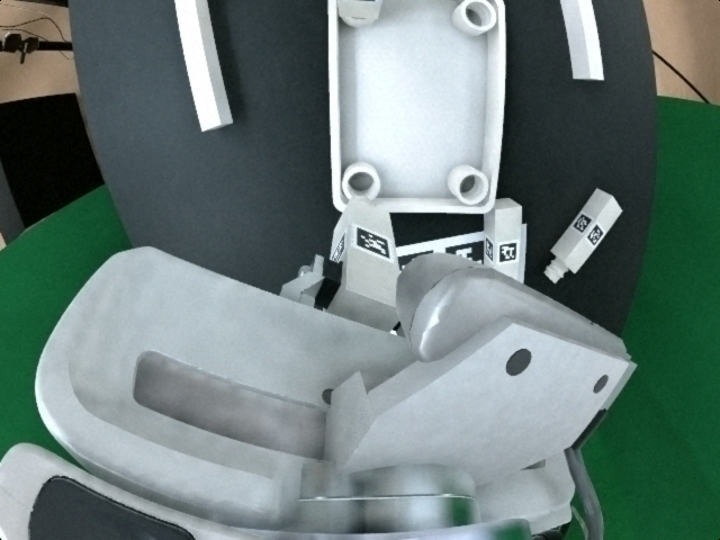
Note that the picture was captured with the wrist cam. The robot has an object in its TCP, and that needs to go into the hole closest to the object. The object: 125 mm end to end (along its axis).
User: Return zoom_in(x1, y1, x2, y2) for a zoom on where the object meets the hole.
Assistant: zoom_in(300, 140, 420, 260)
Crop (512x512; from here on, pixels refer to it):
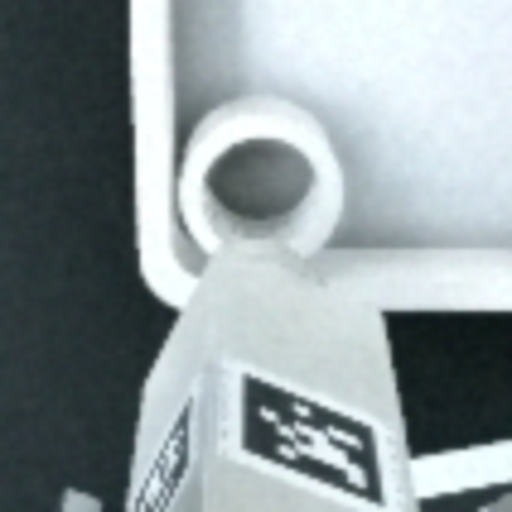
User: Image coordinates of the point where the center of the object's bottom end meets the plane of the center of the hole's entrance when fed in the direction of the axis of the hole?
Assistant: x=258, y=251
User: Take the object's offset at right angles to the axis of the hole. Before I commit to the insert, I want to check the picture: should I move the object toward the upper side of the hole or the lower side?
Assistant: Move it toward the upper side in the picture.
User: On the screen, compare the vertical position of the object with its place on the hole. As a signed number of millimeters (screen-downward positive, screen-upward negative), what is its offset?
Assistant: +11.5 mm
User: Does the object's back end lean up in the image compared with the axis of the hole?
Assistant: no
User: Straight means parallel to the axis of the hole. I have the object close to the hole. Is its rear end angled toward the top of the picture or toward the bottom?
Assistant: Bottom
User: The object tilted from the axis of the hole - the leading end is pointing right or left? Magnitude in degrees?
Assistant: 1° right
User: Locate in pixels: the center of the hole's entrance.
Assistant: x=261, y=196
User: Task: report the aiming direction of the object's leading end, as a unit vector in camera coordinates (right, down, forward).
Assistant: [0.00, -0.59, 0.81]
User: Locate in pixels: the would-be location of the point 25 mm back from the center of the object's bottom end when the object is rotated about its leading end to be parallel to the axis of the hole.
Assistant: x=265, y=329
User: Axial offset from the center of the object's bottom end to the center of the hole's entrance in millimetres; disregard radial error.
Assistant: Unclear from nearly end-on: probably 20 to 48 mm. A look from the side would settle it.
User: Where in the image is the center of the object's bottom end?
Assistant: x=261, y=286
